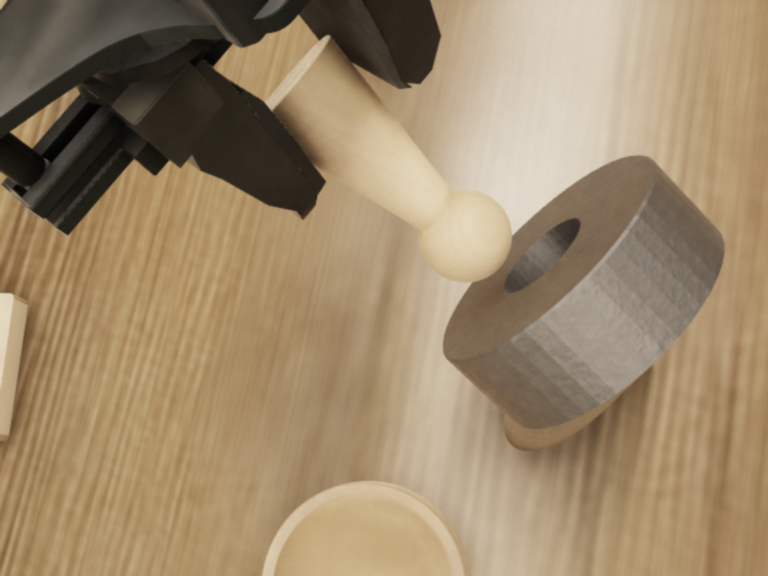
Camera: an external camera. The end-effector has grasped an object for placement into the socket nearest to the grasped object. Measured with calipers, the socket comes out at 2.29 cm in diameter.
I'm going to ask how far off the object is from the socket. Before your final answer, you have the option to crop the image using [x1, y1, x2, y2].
[210, 0, 610, 400]
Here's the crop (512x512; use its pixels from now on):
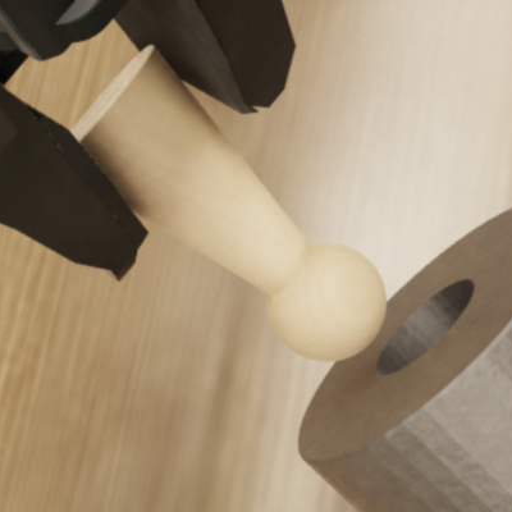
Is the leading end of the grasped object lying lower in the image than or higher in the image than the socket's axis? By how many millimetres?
lower, 8.3 mm
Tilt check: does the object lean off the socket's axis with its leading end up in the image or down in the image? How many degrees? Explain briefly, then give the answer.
Leading end at (368, 339)
50 mm back along its center line: (150, 147)
If it were straight, that would be at (159, 133)
The difference has a component of 14.7 px down in the image
At about 6.16 px/mm, that's 14.7 / 6.16 = 2.4 mm
Its tail end leans asin(2.4 / 50) = 3° that way, so its leading end points up in the image
=> up, 3°
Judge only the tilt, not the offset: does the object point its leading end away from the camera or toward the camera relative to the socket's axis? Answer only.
away
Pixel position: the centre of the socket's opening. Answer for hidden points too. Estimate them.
(424, 326)
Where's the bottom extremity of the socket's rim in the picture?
(377, 372)
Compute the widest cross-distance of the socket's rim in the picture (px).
131 px
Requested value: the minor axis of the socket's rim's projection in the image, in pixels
37 px
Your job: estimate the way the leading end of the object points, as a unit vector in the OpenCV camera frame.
[0.74, 0.61, 0.29]
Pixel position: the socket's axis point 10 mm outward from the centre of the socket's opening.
(385, 287)
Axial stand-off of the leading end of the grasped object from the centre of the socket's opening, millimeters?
6.2 mm
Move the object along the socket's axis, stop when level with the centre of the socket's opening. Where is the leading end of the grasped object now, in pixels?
(393, 363)
